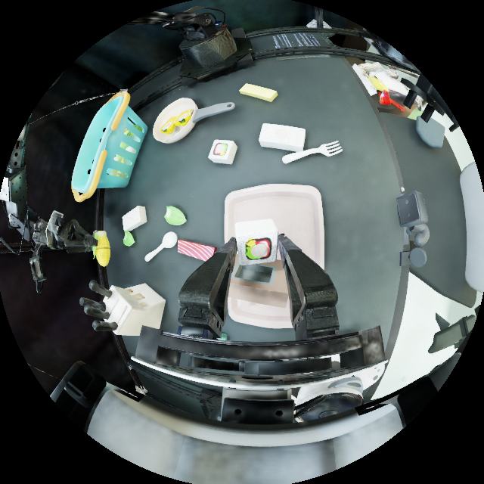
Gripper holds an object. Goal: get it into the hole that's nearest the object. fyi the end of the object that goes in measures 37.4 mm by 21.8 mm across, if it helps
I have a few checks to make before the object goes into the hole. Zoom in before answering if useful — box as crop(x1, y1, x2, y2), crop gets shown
crop(200, 200, 300, 300)
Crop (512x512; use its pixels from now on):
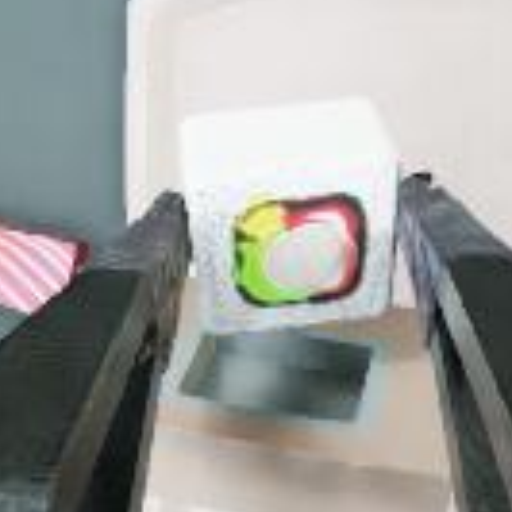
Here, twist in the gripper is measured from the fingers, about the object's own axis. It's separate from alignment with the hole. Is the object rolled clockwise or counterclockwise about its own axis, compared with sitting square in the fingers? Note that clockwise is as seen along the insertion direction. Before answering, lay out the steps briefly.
Across its leading end, its midline runs from (202, 306) to (377, 285)
Square in the fingers, that would run from (202, 296) to (380, 295)
So it's rolled about 10° counterclockwise
Answer: Counterclockwise
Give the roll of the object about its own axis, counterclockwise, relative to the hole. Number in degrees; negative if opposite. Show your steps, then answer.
Across its leading end, its midline runs from (202, 306) to (377, 285)
Matched to the hole, that would run from (206, 283) to (379, 309)
So it's rolled about 23° counterclockwise
Answer: +23
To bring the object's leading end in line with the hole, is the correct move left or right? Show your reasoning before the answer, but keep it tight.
Leading end at (291, 296), hole at (277, 370)
Gap along the axis ≈ 23.2 mm
Pushed straight in, it lands at (293, 374)
Its miss has a component of 15.8 px right
Scale that way ≈ 4.52 px/mm
Offset = 15.8 / 4.52 = 3.5 mm
Answer: Left
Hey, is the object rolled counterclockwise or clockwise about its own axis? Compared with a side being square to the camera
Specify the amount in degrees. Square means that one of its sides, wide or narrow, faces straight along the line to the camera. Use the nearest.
Counterclockwise, 8°
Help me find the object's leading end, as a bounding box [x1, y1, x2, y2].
[198, 254, 390, 341]
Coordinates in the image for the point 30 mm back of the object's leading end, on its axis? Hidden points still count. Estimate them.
(288, 171)
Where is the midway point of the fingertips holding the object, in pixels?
(294, 191)
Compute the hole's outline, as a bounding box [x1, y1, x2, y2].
[175, 320, 374, 425]
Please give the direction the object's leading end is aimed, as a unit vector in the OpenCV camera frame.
[0.07, 0.81, 0.58]
